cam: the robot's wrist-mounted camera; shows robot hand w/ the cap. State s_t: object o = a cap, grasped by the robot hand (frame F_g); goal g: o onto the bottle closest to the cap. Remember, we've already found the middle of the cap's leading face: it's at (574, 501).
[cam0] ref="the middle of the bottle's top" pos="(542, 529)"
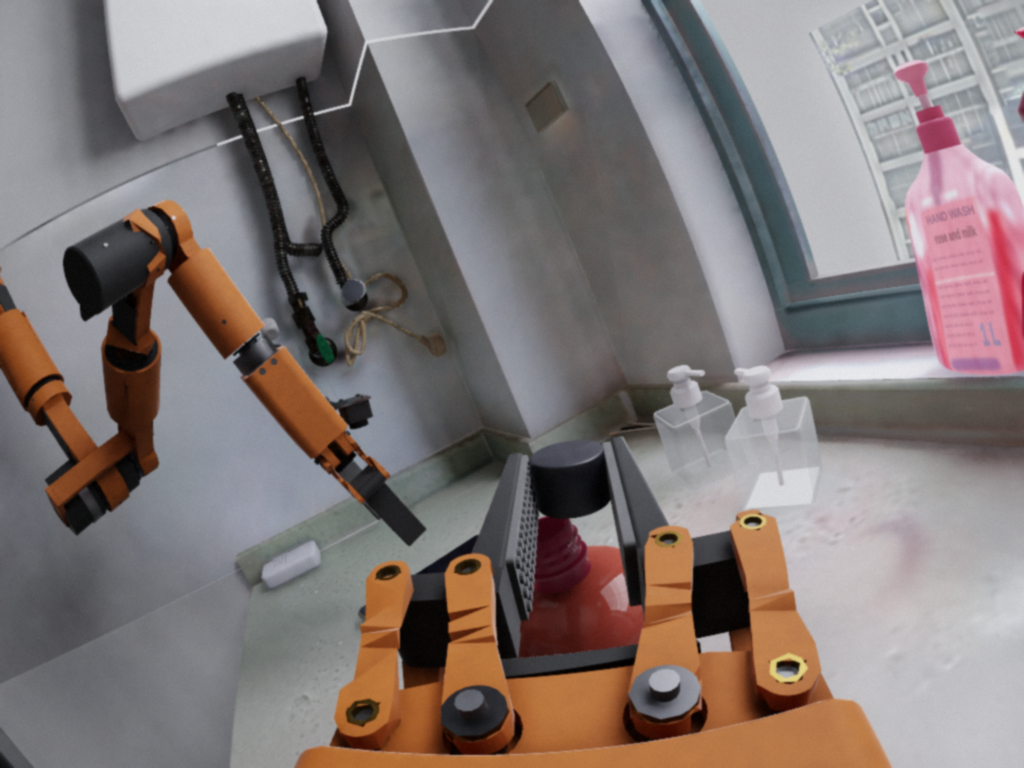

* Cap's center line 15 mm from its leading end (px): (568, 462)
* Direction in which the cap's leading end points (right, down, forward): [0.19, 0.97, 0.18]
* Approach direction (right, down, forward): [0.38, 0.91, 0.16]
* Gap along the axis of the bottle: 9.1 mm
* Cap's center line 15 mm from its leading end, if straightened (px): (559, 464)
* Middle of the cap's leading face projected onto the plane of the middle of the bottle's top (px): (583, 523)

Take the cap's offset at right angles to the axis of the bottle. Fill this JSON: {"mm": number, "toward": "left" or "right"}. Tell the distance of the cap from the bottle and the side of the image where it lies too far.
{"mm": 14.6, "toward": "right"}

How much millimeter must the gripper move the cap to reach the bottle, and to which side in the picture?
14.6 mm to the left

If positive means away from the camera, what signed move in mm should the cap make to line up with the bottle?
+8.3 mm

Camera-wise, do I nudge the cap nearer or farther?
farther
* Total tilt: 12°
